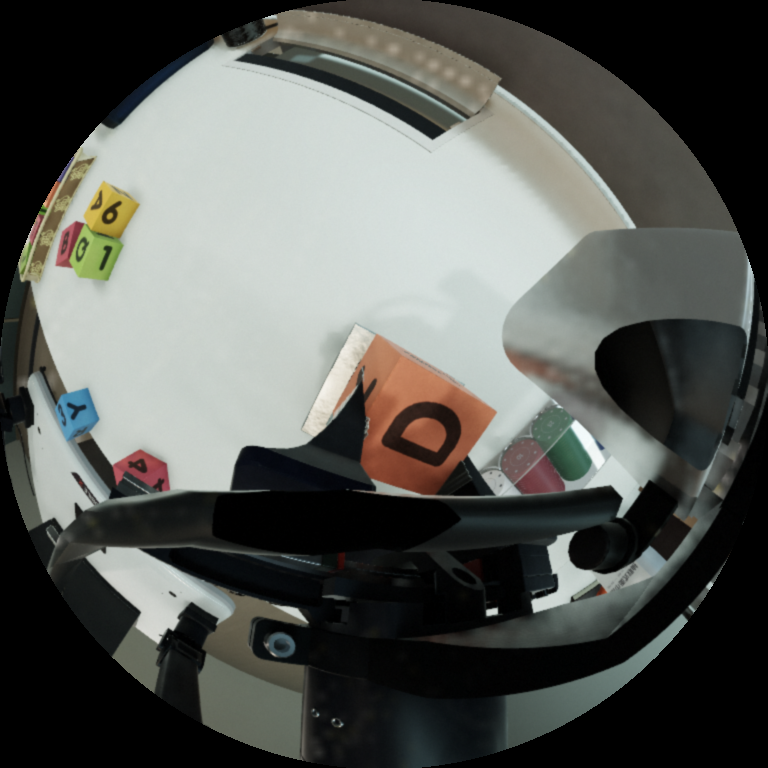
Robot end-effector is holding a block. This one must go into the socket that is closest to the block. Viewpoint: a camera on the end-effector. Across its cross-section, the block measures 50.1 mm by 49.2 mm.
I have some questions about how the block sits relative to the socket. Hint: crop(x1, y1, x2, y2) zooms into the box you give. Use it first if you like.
crop(280, 260, 530, 510)
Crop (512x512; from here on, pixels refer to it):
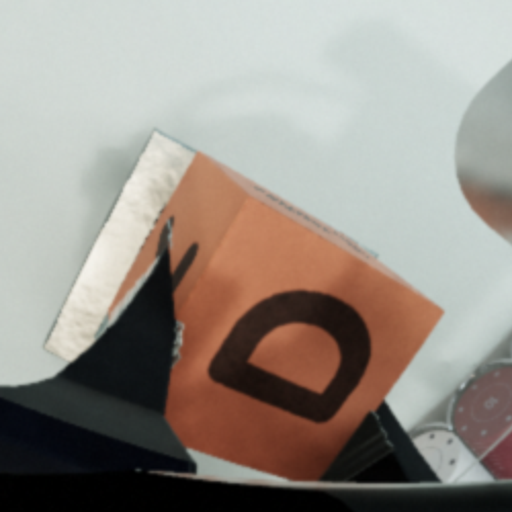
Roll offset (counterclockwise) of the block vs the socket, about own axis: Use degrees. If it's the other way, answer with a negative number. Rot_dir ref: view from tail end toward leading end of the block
-0.9
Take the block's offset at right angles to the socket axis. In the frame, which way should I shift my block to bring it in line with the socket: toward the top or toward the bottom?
bottom
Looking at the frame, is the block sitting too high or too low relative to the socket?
Too high
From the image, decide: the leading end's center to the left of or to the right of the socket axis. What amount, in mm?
right, 8.1 mm
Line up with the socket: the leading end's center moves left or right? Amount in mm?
left, 8.1 mm
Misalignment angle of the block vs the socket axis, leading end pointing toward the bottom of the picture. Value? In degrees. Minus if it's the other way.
-9.2
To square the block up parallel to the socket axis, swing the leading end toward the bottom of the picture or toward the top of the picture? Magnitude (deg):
down, 9.2 deg
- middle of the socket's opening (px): (200, 309)
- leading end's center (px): (230, 272)
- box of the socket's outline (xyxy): [93, 199, 310, 407]
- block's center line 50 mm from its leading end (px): (288, 366)
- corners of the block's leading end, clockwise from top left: (197, 149), (347, 236), (257, 374), (107, 309)
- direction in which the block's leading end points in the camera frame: [-0.19, -0.33, 0.92]
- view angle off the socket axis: 16.1 deg
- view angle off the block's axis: 25.1 deg
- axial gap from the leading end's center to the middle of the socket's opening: 22.6 mm
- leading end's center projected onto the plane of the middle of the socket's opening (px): (226, 257)
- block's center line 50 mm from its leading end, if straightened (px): (247, 329)
